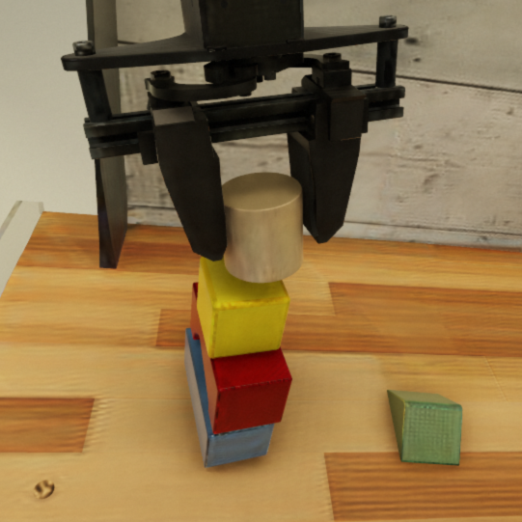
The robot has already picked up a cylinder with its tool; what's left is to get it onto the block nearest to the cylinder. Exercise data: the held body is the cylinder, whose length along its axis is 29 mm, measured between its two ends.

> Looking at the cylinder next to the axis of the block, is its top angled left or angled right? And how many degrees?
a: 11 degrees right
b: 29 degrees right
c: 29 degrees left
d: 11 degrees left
d

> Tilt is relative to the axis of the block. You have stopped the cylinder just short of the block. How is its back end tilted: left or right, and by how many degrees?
Left, 11°

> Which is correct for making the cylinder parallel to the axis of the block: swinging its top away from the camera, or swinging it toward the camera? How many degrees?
Toward, 6 degrees

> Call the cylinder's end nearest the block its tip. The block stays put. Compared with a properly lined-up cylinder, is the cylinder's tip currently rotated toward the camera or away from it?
The tip is rotated 6° toward the camera.

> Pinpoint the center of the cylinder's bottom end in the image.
(264, 260)

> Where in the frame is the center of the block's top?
(243, 275)

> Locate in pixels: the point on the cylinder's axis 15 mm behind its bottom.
(261, 225)

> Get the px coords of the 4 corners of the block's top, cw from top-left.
(199, 254), (269, 248), (291, 298), (214, 307)

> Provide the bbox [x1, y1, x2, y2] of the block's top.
[199, 248, 291, 307]

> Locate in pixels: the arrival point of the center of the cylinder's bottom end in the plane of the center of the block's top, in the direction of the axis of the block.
(261, 275)
